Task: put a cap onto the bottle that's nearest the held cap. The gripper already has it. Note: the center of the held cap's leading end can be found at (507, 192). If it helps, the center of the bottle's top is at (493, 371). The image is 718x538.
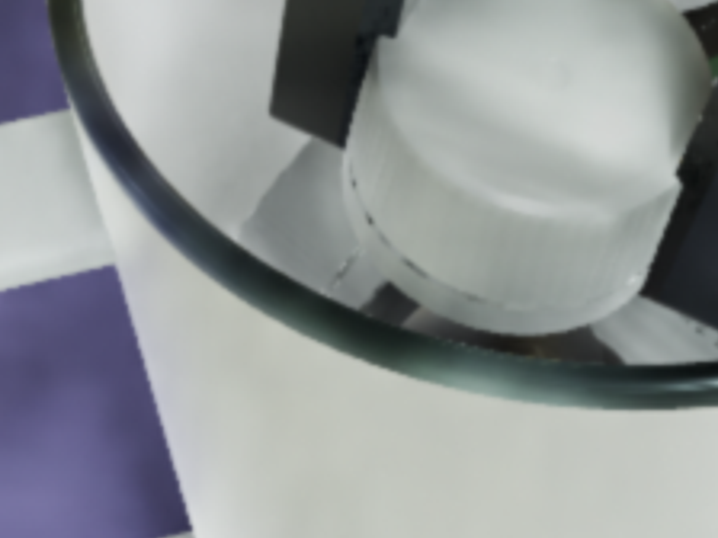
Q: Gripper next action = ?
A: Tilt the cap's tail end 12.5 deg to the left and 5.6 deg away from the viewer, pivoting on its lower end. Shift the cap 1.8 mm to the left. Then guide it straight on.

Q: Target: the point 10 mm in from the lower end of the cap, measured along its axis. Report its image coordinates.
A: (538, 103)

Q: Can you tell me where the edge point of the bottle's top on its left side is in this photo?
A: (381, 379)

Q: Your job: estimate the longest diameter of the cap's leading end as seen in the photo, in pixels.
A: 333 px

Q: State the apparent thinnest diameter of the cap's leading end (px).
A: 272 px

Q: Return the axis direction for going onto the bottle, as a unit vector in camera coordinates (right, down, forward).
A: [-0.01, 0.64, 0.77]

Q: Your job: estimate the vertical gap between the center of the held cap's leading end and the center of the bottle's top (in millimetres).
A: 21.3 mm

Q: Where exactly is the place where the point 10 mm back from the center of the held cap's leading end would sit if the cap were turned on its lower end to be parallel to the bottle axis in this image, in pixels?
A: (502, 91)

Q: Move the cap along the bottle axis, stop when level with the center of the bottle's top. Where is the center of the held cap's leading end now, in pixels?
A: (518, 374)

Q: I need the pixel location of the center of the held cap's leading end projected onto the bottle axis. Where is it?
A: (480, 189)

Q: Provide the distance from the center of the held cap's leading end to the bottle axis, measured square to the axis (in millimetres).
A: 1.8 mm
